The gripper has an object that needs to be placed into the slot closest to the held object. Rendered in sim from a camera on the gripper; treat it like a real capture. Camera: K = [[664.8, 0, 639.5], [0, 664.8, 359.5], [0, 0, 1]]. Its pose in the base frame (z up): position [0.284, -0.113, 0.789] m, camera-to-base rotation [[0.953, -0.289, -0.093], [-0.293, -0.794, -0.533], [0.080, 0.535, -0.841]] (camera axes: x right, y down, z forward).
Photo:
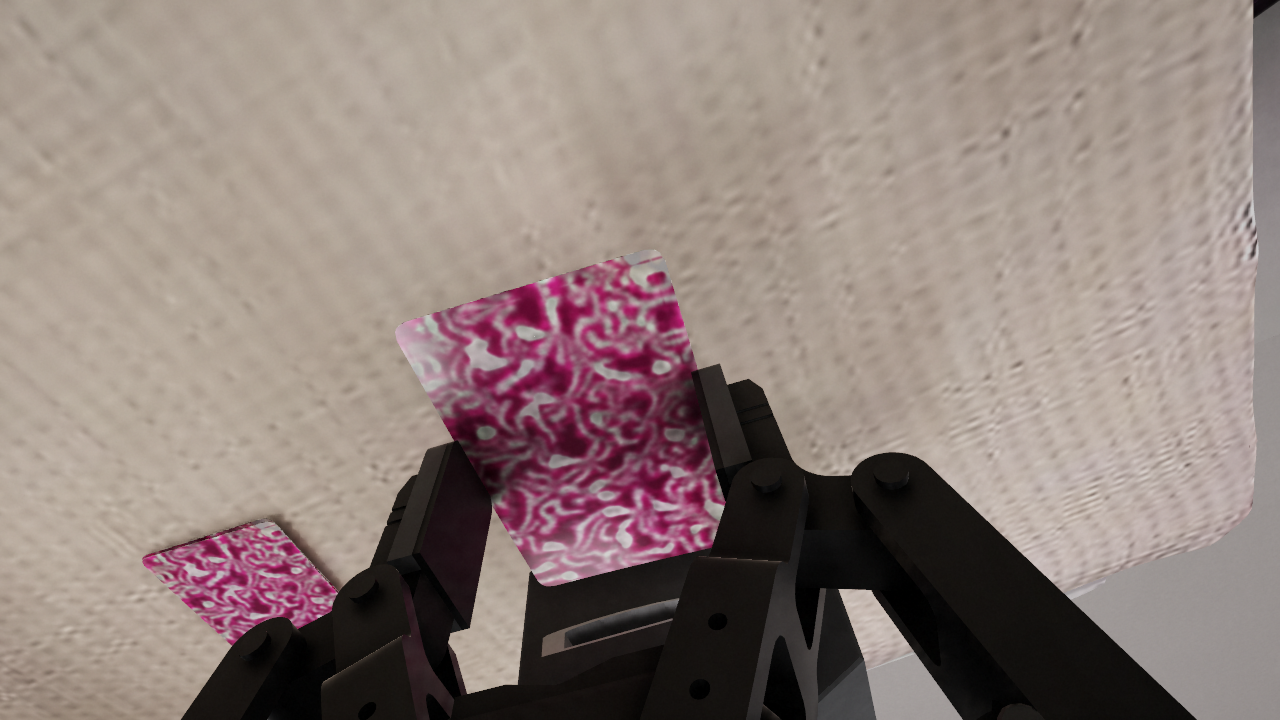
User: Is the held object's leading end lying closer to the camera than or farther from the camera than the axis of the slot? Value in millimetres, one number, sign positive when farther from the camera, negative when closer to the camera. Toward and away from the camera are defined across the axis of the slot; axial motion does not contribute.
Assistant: 3.4

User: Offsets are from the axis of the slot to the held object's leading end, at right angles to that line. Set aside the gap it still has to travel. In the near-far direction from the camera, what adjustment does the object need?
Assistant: Move it nearer the camera.

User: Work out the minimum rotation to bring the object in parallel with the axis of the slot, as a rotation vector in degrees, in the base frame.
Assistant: [0, 0, 0]

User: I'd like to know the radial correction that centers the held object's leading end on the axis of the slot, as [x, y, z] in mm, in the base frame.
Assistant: [2.6, 0.0, 2.8]

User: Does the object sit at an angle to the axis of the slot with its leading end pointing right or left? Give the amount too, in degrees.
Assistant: left, 0.5°

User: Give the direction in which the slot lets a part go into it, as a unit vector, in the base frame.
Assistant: [0.00, -1.00, 0.00]

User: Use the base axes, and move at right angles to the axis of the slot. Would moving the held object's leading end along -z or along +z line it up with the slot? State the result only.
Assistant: +z
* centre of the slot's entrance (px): (671, 608)
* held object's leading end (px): (644, 563)
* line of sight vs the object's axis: 42.2°
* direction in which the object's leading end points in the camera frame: [0.29, 0.80, 0.53]
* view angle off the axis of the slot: 37.9°

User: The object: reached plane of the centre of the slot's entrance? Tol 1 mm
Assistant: no
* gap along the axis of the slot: 17.6 mm
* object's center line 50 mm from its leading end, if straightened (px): (581, 427)
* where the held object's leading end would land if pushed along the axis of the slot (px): (661, 602)
